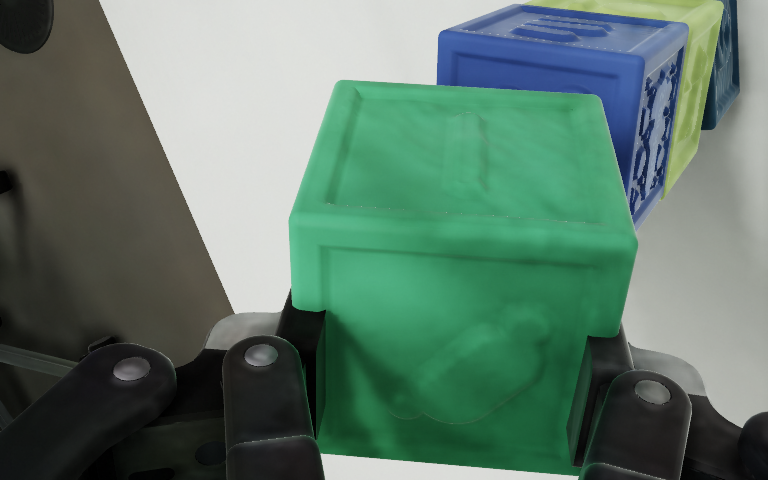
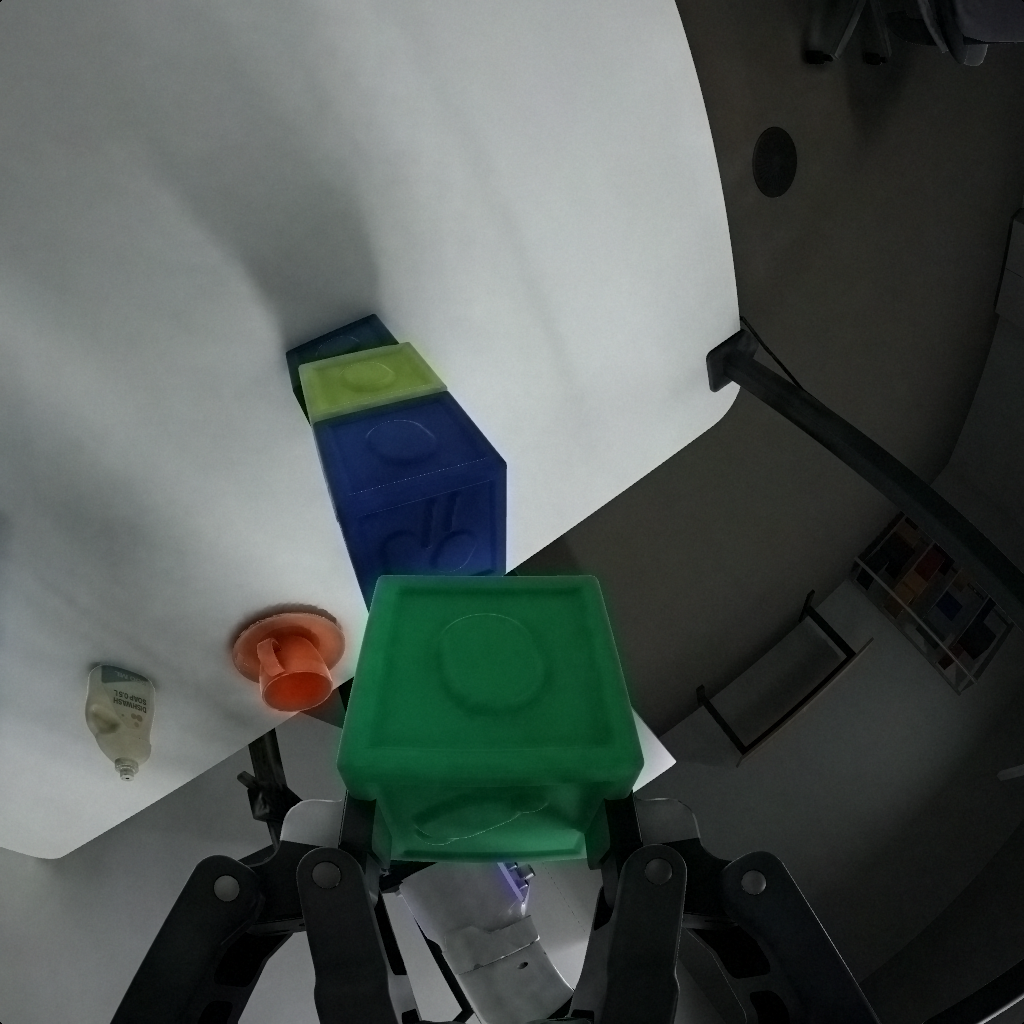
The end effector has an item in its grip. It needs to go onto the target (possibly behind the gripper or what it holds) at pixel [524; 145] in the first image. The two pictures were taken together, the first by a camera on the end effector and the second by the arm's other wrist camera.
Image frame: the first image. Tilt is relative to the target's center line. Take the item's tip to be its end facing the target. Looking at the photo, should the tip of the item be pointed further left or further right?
It should be pointed further right.
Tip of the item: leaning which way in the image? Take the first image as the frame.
Left
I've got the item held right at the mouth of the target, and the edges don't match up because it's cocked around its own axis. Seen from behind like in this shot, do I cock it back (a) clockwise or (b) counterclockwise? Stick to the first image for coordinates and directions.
b
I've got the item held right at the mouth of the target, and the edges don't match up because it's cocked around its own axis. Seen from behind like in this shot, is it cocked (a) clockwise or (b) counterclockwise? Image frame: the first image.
a
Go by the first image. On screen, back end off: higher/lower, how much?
Lower, 9°
